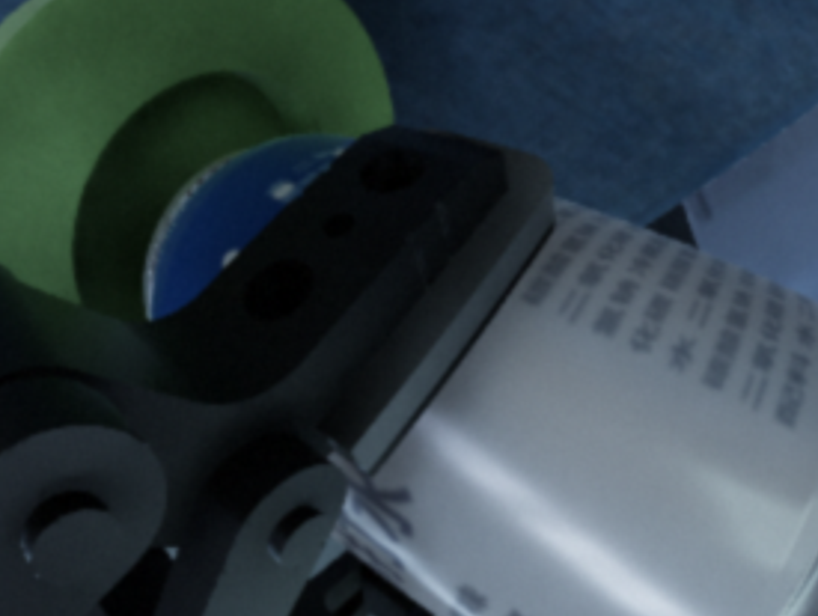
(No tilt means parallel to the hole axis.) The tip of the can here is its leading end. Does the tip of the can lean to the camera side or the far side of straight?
It leans to the far side, by 2°.
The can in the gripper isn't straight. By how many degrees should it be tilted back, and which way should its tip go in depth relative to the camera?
2°, tip toward the camera
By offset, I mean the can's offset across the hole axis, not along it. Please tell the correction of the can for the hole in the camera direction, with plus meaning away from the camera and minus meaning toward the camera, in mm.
-9 mm
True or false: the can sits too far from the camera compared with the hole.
True
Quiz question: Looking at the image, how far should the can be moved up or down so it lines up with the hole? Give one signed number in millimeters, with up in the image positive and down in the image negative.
+4 mm
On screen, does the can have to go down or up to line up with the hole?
Up
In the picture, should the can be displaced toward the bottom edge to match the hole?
No
